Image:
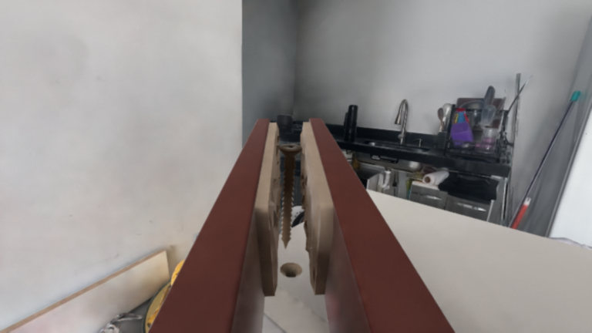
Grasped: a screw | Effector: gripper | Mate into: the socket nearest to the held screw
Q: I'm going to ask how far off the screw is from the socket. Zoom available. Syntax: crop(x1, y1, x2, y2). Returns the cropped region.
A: crop(200, 170, 360, 330)
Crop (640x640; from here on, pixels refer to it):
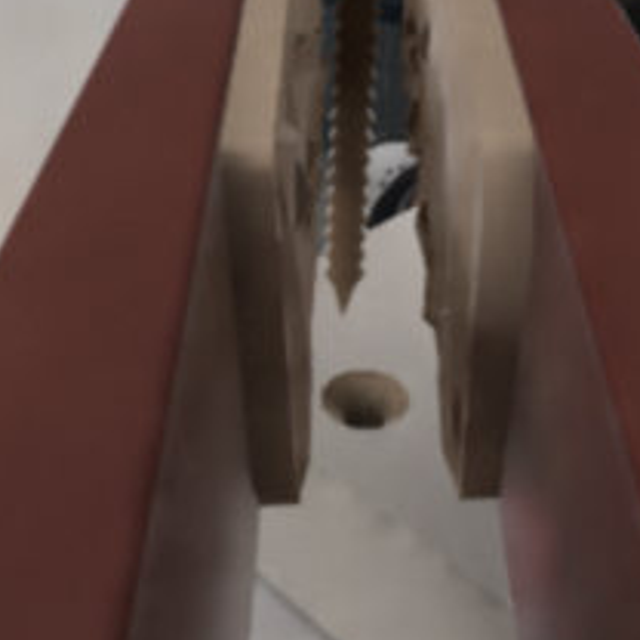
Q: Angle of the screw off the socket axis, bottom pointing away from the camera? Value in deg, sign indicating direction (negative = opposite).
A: 6
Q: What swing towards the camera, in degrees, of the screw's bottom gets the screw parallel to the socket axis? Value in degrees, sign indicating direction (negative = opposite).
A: 6
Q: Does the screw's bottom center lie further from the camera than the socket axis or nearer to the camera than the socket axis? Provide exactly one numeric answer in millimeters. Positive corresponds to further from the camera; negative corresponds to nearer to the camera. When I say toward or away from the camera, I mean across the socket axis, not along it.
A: 1.7
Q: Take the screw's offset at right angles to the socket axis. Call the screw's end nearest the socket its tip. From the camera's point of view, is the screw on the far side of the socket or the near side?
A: The far side
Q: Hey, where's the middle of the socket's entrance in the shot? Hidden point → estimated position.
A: (365, 398)
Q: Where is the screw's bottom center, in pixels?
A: (342, 317)
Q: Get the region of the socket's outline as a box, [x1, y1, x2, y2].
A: [328, 374, 402, 424]
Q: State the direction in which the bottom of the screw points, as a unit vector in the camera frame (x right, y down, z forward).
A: [-0.06, 0.94, 0.33]
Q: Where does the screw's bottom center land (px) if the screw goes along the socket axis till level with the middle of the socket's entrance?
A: (339, 384)
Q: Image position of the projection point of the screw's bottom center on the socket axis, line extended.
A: (369, 330)
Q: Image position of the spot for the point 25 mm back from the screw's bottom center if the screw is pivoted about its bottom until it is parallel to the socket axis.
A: (355, 40)
